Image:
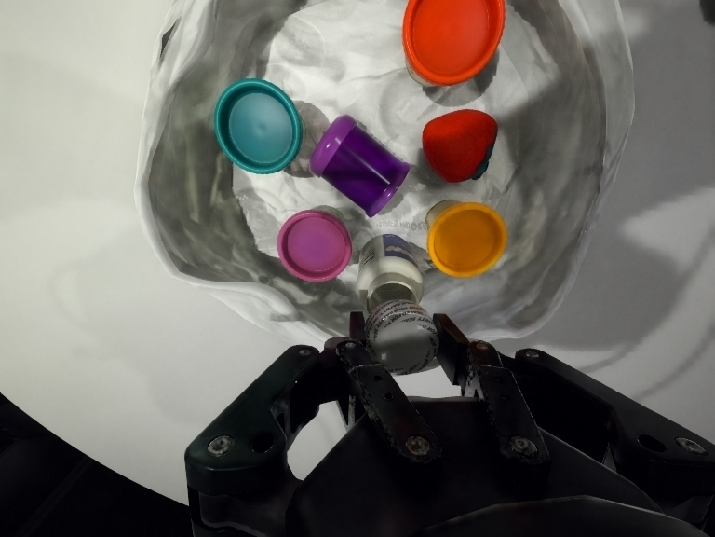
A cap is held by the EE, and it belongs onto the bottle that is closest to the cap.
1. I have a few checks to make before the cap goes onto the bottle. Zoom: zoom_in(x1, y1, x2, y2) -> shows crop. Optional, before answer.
zoom_in(320, 250, 450, 380)
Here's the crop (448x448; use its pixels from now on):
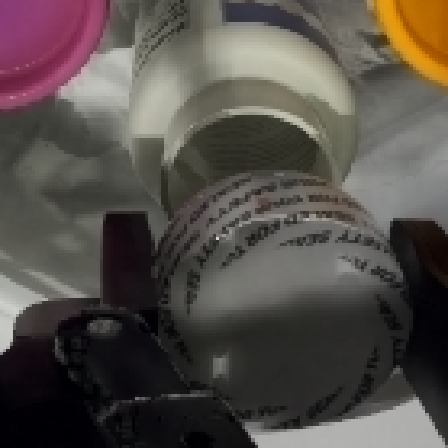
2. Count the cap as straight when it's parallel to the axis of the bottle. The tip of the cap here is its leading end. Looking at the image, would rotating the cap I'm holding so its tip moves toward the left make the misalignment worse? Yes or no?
Yes
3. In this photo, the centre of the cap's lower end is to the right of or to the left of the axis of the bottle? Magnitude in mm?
right, 0.7 mm
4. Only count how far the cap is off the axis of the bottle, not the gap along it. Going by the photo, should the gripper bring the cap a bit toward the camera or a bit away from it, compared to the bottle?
A bit toward the camera, 4.8 mm.
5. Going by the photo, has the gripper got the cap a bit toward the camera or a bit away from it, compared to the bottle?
A bit away from the camera, 4.8 mm.
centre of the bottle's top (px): (250, 189)
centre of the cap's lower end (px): (265, 265)
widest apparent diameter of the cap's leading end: 222 px
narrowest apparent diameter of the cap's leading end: 186 px
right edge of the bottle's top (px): (342, 177)
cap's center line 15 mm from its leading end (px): (280, 320)
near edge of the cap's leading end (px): (251, 169)
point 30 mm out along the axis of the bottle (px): (264, 287)
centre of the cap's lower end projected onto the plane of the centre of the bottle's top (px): (257, 211)
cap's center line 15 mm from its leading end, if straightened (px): (273, 321)
